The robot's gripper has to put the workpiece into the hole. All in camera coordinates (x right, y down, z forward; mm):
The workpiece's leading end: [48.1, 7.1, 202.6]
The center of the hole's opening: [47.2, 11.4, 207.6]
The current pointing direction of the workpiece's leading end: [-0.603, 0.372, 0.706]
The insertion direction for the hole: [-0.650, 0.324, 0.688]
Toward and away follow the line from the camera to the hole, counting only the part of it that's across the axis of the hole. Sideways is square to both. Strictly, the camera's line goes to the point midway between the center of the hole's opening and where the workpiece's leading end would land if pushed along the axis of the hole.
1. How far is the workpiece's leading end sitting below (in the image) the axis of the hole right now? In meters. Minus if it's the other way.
-0.003

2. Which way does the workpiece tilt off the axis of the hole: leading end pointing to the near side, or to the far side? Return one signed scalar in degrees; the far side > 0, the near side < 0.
2

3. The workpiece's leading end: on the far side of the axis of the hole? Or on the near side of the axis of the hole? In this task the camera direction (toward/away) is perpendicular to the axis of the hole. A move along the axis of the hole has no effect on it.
Near side

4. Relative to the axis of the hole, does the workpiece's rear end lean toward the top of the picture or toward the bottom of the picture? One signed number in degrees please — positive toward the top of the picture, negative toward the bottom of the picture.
3
